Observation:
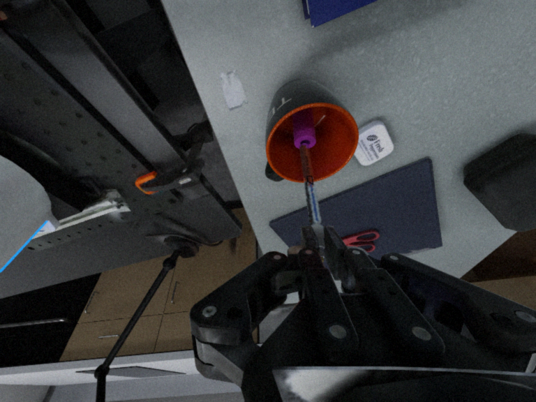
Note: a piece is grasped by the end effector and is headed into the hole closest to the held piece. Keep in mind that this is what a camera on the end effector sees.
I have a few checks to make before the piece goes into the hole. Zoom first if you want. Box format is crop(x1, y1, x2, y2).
crop(240, 100, 340, 200)
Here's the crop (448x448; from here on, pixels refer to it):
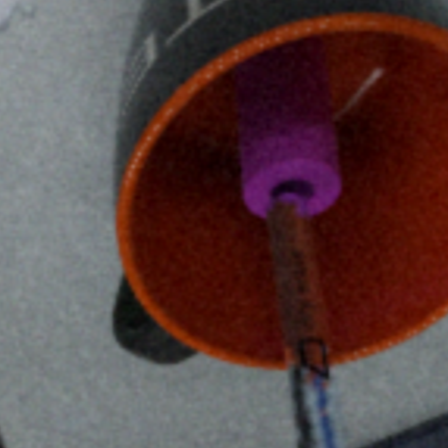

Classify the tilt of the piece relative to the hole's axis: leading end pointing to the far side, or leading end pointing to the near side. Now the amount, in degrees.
14° to the far side

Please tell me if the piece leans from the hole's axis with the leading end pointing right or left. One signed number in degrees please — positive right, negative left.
-2

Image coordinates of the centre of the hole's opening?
x=292, y=192

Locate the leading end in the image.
x=286, y=207

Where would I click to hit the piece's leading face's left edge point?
x=265, y=211

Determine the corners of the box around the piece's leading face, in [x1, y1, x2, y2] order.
[265, 191, 307, 223]

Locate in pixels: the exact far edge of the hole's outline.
x=293, y=205

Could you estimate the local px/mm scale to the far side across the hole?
2.5

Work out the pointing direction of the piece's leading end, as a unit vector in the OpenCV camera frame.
[0.00, -0.81, 0.59]

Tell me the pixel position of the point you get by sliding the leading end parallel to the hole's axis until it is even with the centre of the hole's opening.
x=284, y=188

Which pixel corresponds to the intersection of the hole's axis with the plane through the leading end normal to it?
x=293, y=212
